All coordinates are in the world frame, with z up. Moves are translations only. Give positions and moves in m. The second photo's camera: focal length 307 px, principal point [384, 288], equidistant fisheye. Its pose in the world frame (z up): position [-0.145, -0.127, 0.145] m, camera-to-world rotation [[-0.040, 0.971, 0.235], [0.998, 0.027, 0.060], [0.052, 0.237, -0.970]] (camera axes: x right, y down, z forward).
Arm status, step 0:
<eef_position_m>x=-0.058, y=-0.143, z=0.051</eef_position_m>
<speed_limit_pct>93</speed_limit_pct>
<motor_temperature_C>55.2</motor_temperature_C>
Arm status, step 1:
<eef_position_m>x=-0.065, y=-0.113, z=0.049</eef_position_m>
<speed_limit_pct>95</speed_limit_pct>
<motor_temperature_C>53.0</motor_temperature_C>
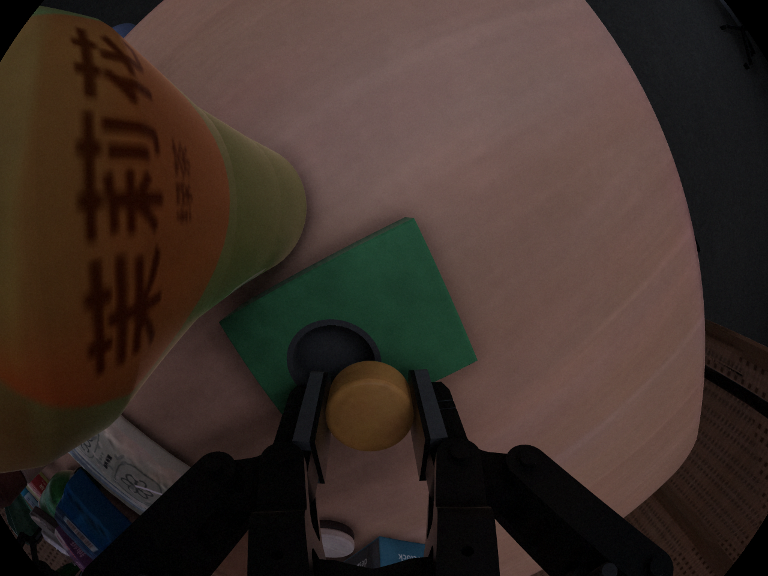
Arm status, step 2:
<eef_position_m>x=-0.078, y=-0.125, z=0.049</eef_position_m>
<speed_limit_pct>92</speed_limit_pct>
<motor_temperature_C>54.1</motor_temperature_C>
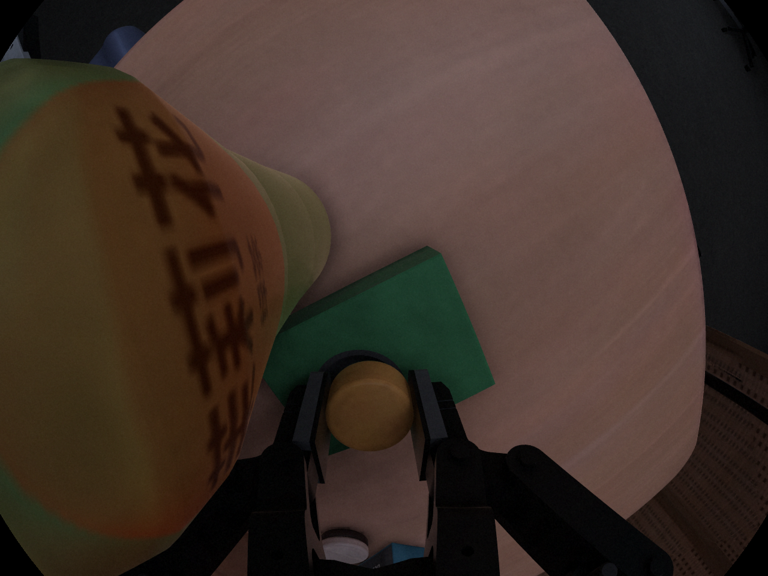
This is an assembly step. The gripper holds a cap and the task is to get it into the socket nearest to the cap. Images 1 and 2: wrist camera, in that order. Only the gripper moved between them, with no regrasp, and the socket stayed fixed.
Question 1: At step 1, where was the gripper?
x=-0.065, y=-0.113, z=0.049
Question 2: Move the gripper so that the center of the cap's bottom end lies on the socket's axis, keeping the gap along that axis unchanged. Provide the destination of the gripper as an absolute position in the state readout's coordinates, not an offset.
x=-0.070, y=-0.129, z=0.049
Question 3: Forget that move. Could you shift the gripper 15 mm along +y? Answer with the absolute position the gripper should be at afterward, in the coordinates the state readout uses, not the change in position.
x=-0.078, y=-0.110, z=0.049
